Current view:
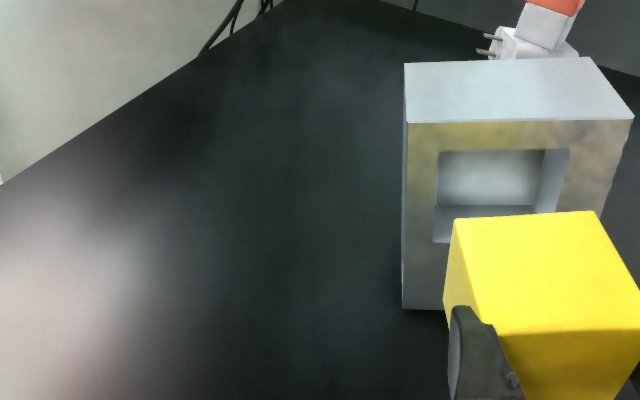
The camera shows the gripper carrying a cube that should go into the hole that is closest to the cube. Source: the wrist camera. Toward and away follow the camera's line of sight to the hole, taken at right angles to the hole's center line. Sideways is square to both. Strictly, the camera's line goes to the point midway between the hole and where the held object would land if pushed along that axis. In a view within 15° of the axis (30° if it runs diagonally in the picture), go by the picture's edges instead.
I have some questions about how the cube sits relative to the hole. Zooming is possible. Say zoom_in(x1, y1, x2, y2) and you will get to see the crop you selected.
zoom_in(290, 40, 630, 380)
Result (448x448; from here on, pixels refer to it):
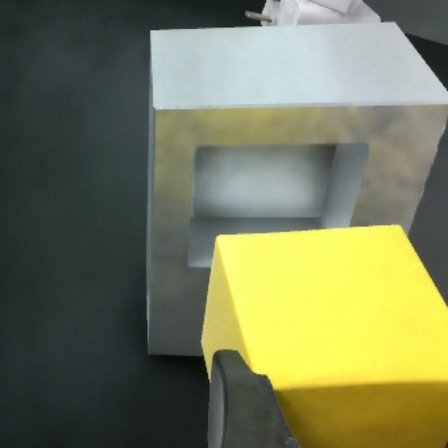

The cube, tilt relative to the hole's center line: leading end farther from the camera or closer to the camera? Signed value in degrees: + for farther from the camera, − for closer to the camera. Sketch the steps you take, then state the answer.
If it were straight, the cube would be seen about 46° from end-on
It's seen about 53° from end-on
Its tail end leans 53 - 46 = 7° farther from the camera, so its leading end points closer to the camera
Final answer: -7

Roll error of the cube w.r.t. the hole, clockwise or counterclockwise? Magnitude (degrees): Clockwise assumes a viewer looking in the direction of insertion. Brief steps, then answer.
Across its leading end, its midline runs from [206, 291] to [377, 282]
Matched to the hole, that would run from [206, 292] to [378, 281]
So it's rolled about 1° clockwise
Final answer: 1 degree clockwise

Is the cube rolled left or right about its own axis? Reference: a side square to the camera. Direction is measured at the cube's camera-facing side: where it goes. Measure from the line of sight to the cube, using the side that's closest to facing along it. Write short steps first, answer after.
Across its leading end, its midline runs from [206, 291] to [377, 282]
Square to the camera, that would run from [209, 310] to [380, 261]
So it's rolled about 22° right
Final answer: Right

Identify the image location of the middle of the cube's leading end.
[291, 287]

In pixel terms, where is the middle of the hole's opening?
[271, 210]

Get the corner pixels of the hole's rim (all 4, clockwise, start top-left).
[194, 144], [372, 142], [339, 269], [186, 266]

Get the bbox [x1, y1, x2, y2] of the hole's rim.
[186, 142, 372, 269]

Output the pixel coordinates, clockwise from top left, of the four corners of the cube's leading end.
[215, 232], [402, 222], [356, 333], [199, 341]

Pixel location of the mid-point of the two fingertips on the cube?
[330, 382]

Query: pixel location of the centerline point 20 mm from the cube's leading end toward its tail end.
[322, 370]

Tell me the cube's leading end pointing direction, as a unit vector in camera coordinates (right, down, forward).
[0.00, -0.68, 0.73]

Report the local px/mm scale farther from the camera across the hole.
3.3

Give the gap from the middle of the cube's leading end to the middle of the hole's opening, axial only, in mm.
25.8

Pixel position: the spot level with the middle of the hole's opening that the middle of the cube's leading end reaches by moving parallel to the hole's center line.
[271, 209]

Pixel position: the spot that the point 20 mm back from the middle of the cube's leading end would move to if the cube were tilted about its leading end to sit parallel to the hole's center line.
[311, 364]
